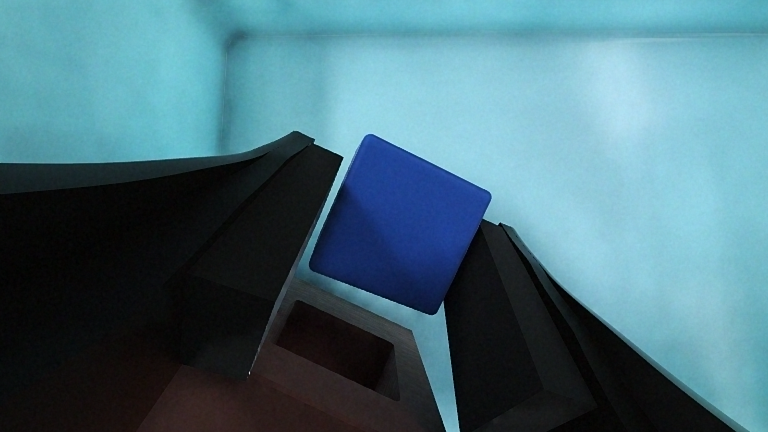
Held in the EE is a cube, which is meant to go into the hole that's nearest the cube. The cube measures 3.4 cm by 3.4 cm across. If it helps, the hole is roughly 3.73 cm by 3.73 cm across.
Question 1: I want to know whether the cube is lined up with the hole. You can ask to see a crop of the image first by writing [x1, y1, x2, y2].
[140, 52, 520, 432]
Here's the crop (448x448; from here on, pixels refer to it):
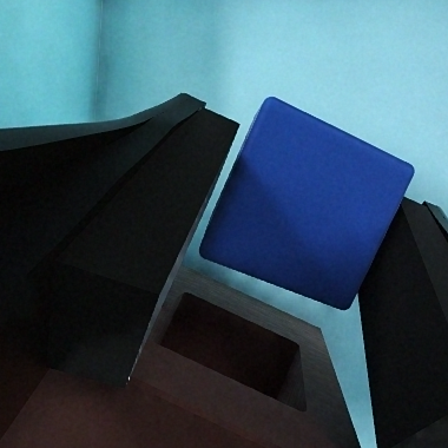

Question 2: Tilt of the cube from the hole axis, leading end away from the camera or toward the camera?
away

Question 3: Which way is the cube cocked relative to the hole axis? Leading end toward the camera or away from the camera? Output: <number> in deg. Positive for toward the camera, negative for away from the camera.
-9

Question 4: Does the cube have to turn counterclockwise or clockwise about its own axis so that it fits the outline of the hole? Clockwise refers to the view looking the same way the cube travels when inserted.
clockwise

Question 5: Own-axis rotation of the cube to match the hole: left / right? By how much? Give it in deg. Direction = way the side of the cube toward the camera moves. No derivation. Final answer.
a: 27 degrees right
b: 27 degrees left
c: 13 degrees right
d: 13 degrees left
d

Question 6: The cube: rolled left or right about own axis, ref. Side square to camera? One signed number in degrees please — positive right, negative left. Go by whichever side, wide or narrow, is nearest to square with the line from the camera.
+13

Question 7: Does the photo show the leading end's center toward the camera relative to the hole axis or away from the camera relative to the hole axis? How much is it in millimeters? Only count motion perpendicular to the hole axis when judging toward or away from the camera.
0.0 mm
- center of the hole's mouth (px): [232, 338]
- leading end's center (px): [268, 259]
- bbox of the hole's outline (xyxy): [128, 291, 307, 414]
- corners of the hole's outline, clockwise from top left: [128, 330], [185, 291], [299, 343], [307, 414]
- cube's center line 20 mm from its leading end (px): [301, 186]
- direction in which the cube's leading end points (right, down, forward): [-0.41, 0.91, 0.07]
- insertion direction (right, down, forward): [-0.41, 0.91, -0.09]

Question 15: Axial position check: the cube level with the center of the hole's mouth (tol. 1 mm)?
no
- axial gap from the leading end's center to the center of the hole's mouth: 20.7 mm
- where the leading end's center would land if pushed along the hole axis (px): [232, 338]
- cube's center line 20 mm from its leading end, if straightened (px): [301, 187]
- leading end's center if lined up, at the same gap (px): [268, 259]
